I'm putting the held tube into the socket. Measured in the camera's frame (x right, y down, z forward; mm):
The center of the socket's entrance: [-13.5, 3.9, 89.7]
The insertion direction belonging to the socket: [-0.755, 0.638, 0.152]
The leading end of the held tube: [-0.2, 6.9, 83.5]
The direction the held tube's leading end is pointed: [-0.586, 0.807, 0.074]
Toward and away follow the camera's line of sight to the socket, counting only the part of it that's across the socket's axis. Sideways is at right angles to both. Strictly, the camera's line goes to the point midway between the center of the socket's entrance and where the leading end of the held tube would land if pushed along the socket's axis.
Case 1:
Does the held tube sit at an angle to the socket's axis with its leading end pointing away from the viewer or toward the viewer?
Toward

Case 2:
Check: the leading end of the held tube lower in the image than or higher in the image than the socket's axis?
Lower

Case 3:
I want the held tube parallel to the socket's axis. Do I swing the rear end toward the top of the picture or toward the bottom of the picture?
Down

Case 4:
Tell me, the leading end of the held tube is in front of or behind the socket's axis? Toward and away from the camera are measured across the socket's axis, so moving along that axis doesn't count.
In front
